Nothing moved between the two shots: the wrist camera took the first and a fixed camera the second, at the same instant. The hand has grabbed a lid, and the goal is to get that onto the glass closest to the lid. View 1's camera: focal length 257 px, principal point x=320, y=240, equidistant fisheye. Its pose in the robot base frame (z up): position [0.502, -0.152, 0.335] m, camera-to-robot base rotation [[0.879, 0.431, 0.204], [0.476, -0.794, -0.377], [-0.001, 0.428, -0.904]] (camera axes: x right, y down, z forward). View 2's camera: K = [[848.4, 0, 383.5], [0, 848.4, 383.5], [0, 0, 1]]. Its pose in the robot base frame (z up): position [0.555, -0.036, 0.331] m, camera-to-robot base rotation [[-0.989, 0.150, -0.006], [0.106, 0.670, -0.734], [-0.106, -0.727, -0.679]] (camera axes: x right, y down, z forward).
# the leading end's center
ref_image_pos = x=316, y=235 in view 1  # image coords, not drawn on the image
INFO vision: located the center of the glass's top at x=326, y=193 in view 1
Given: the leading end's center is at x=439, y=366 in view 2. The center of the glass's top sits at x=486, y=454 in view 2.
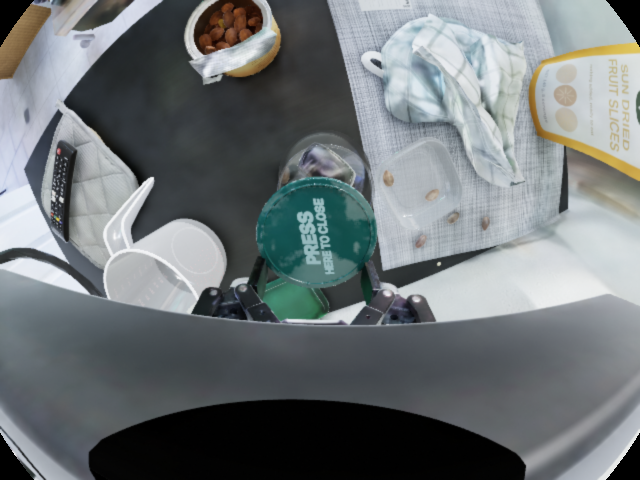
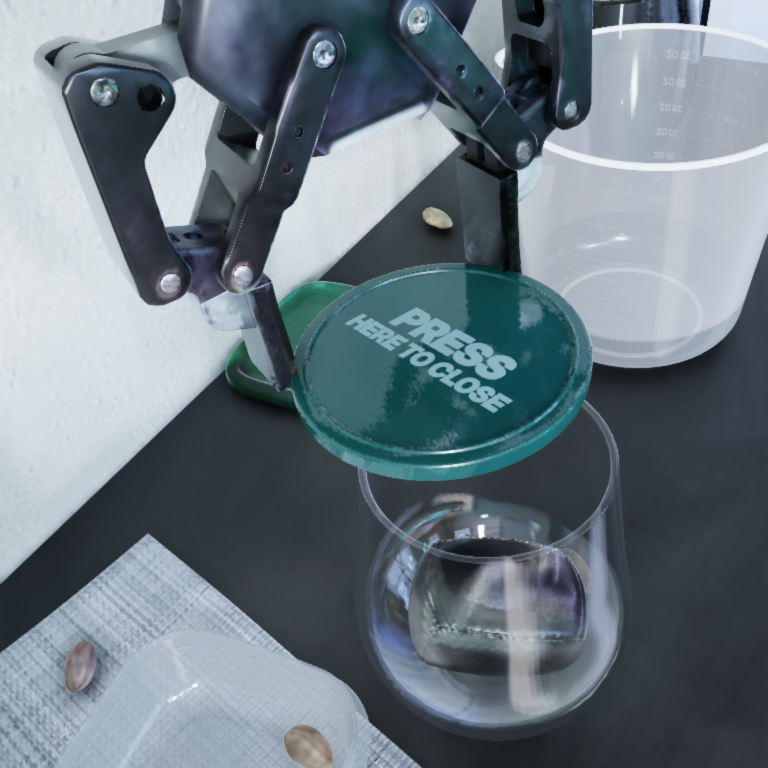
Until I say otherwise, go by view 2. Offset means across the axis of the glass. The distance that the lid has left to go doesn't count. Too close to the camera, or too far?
Too far.

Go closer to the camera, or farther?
Closer.

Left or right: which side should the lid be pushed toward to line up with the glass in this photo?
right

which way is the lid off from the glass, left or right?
left

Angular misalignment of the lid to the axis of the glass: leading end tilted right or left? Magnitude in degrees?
1° right

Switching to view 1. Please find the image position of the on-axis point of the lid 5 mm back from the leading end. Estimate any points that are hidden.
x=316, y=238

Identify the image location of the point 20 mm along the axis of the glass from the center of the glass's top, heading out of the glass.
x=326, y=201

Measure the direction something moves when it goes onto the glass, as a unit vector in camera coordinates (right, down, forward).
[0.00, -0.43, 0.90]

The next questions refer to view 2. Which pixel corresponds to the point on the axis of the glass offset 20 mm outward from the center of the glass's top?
x=484, y=403

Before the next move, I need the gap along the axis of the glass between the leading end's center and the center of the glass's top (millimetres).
8.7

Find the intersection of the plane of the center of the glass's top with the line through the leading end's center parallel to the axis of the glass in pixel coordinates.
x=441, y=387

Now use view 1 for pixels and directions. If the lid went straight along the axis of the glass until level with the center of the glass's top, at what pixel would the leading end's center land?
x=316, y=231
